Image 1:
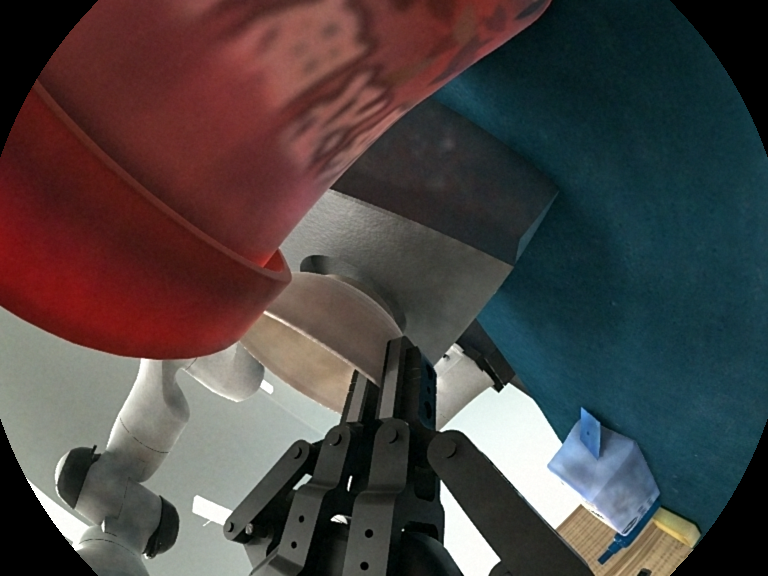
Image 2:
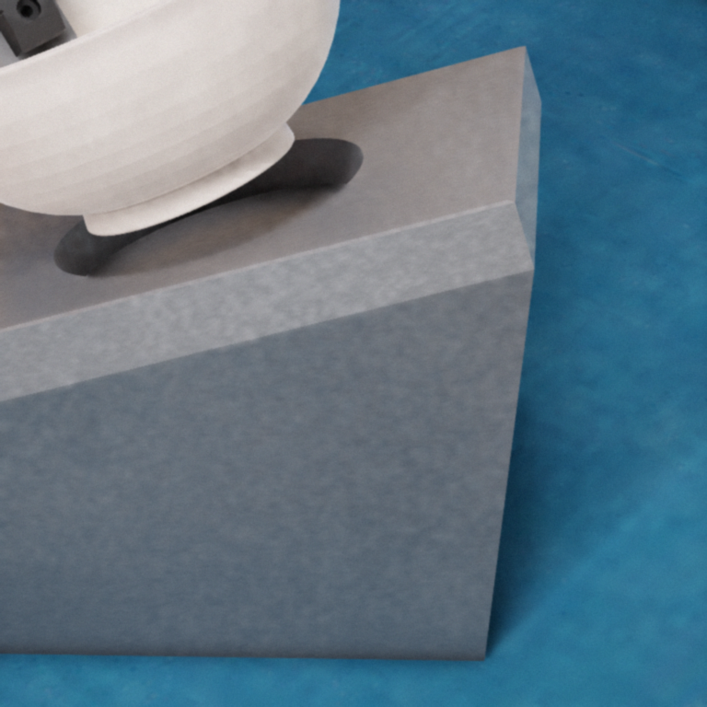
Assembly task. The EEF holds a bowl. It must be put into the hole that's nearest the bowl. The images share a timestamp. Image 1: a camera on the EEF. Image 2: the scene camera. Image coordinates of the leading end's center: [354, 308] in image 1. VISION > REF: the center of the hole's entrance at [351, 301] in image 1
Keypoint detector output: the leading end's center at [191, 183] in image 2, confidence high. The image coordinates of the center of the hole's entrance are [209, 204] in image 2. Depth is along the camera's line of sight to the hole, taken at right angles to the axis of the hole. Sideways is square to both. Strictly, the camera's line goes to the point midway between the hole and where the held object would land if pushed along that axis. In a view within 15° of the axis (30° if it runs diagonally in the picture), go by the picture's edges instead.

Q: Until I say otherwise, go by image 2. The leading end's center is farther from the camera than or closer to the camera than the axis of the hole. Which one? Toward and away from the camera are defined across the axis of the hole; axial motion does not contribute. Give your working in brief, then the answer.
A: Image 2: leading end at [191, 183], hole at [209, 204]
Image 1: leading end at [354, 308], hole at [351, 301]
Let g be the gap along the axis, d the offset away from image 2's camera, and s the offset to the right in image 2
s ≈ -2.4 mm
In image 2 it looks 6.4 mm out along the axis: 0.96 g + 0.28 d = 6.4
In image 1 it looks 4.0 mm across the axis (right is positive): 0.86 d + 0.51 s = 4.0
Solving: g = 4.9 mm, d = 6.1 mm
=> farther
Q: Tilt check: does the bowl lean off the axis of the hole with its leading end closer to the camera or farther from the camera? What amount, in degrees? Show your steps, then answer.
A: If it were straight, the bowl would be seen about 74° from end-on
It's seen about 77° from end-on
Its back end leans 77 - 74 = 3° farther from the camera, so its leading end points closer to the camera
=> 3° closer
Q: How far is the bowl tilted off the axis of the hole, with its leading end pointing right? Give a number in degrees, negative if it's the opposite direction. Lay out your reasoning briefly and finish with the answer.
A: Leading end at [191, 183]
30 mm back along its center line: [141, 73]
If it were straight, that would be at [152, 70]
The difference has a component of 11.3 px left
At about 4.1 px/mm, that's 11.3 / 4.1 = 2.8 mm
Its back end leans asin(2.8 / 30) = 5° that way, so its leading end points right
=> 5
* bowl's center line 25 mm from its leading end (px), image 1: [334, 339]
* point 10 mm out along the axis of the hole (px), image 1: [343, 313]
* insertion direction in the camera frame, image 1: [0.45, -0.74, 0.50]
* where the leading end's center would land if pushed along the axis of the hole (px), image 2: [197, 201]
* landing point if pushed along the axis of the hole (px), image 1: [358, 302]
